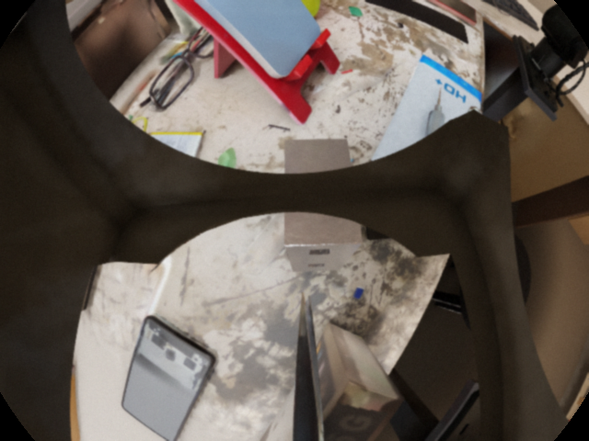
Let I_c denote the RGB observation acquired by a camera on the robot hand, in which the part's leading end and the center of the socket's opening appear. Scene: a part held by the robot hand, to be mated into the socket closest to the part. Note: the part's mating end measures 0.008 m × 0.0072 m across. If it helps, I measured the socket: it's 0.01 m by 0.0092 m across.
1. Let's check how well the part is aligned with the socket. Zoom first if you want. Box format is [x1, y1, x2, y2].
[200, 210, 390, 400]
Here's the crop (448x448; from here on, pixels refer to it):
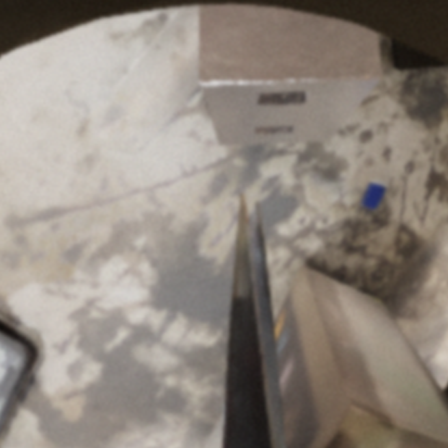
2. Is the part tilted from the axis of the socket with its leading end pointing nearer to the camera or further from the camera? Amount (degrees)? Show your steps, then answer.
If it were straight, the part would be seen about 86° from end-on
It's seen about 78° from end-on
Its back end leans 86 - 78 = 8° nearer to the camera, so its leading end points further from the camera
So: further, 8°
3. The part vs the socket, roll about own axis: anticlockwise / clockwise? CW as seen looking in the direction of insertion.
anticlockwise
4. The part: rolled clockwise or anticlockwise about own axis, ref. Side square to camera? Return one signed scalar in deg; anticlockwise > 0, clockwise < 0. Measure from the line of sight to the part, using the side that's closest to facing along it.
+21
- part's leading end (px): x=250, y=196
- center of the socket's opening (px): x=283, y=99
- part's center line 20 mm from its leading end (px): x=252, y=309
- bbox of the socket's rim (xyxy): [258, 91, 310, 105]
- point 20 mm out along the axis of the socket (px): x=287, y=207
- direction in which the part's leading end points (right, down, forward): [-0.01, -0.87, 0.50]
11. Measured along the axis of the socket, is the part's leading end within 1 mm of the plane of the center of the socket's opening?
no
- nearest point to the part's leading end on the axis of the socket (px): x=287, y=195
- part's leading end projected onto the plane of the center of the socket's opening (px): x=247, y=99
